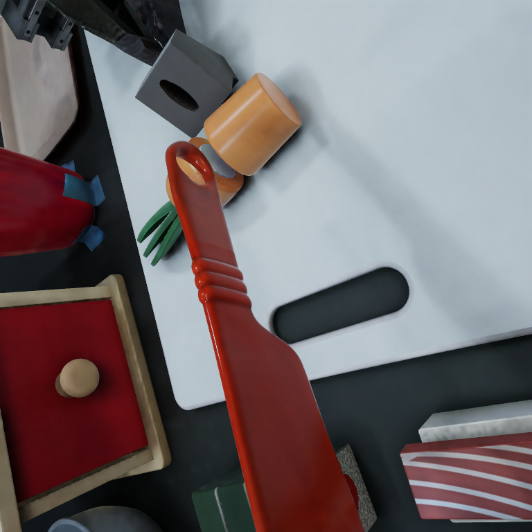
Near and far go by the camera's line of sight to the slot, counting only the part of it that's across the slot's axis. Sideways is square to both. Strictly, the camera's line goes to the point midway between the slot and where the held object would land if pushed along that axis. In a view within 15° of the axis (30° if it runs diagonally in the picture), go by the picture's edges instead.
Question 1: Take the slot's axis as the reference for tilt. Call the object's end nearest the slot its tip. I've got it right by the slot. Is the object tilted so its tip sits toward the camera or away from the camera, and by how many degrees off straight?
Tip toward the camera, 5°
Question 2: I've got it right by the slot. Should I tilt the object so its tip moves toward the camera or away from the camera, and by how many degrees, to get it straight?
Tip away from the camera, 5°
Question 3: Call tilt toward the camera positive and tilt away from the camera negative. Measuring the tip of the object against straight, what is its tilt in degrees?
+5°
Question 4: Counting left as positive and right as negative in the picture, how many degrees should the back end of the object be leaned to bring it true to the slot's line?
21°
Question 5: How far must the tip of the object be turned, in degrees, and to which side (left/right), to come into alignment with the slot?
21 degrees, right
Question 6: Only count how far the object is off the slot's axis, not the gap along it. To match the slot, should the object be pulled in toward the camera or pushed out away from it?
Pushed out
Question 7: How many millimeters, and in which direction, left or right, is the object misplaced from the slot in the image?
7.7 mm, right
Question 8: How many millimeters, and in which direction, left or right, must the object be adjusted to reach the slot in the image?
7.7 mm, left
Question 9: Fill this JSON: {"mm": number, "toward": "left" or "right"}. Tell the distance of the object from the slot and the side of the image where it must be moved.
{"mm": 7.7, "toward": "left"}
